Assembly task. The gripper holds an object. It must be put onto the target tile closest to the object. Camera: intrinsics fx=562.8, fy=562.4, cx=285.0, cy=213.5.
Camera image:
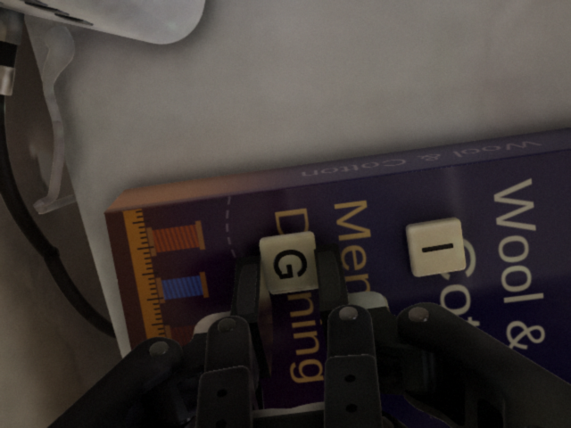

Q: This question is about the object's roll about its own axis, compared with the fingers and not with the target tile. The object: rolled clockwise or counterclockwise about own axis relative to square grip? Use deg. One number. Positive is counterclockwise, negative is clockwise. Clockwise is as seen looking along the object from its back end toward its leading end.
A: 0
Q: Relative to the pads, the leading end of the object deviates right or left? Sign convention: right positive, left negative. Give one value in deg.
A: 0
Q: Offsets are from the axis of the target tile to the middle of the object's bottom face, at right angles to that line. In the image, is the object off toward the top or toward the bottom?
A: Top
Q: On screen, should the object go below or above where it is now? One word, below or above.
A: below
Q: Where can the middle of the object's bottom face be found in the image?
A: (290, 259)
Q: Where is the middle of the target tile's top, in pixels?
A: (291, 267)
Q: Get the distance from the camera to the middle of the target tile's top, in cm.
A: 20.6 cm
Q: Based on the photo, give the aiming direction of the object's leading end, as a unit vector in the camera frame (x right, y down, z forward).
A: [0.02, -0.26, 0.97]
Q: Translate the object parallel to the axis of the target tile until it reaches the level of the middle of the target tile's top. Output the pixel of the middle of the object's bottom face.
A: (290, 255)
